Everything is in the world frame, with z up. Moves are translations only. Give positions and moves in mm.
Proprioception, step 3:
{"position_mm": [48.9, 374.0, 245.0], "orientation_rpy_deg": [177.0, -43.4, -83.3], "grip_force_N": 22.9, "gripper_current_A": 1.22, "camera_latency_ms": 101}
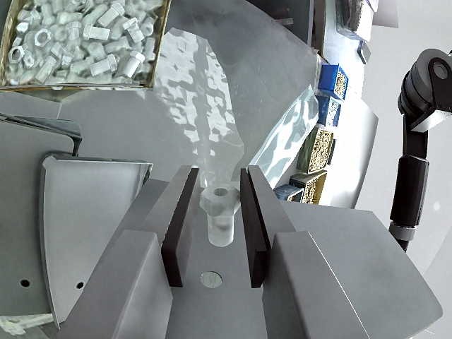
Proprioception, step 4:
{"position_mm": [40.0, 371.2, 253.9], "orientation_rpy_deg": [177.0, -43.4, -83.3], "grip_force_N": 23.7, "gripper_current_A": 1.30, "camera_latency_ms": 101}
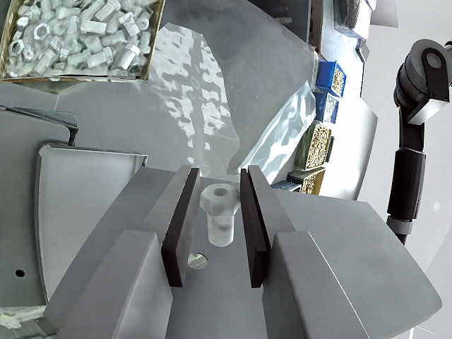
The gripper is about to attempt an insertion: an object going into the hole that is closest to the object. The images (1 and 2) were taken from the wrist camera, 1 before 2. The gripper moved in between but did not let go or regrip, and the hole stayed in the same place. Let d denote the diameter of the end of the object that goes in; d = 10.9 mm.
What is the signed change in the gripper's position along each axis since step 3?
[-8.9, -2.8, 8.9]

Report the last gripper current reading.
1.30 A

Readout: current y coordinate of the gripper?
371.2
